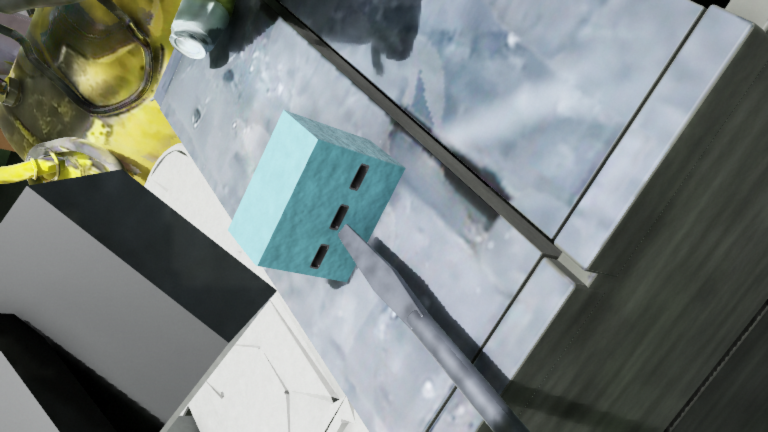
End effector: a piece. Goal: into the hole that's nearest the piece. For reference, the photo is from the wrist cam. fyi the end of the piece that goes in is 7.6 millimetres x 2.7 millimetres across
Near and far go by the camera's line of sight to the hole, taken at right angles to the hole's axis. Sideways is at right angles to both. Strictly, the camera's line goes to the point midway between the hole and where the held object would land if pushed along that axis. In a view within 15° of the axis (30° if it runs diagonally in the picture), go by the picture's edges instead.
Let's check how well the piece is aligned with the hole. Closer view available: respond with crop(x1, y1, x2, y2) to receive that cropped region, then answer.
crop(310, 170, 410, 270)
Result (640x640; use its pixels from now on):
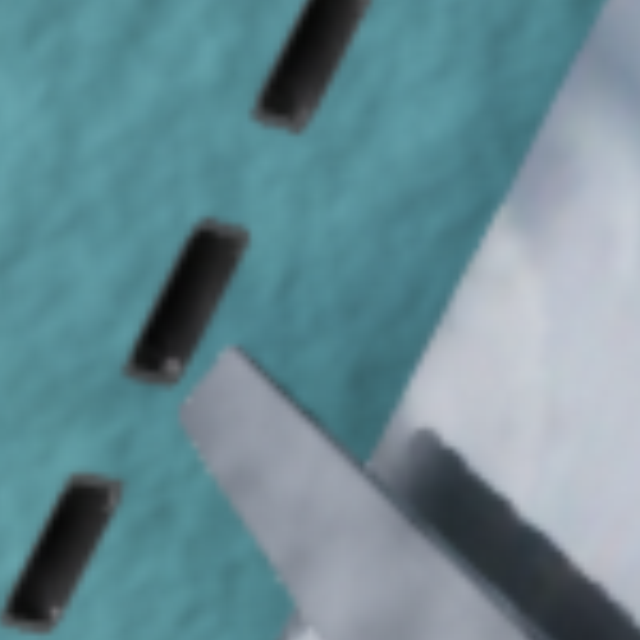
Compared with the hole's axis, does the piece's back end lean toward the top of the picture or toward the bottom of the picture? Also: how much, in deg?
4° down
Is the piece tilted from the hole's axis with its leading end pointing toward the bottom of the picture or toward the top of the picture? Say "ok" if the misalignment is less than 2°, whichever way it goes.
up
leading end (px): [206, 380]
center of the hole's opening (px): [187, 303]
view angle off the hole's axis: 42°
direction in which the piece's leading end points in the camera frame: [-0.48, -0.51, 0.71]
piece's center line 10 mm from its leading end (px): [293, 484]
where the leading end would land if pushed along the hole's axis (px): [180, 354]
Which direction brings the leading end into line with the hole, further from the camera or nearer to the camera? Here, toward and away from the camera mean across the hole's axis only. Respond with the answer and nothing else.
nearer
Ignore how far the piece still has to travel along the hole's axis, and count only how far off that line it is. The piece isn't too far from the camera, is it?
Yes, it is.
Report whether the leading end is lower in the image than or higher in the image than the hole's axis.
lower
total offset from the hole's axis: 3.0 mm
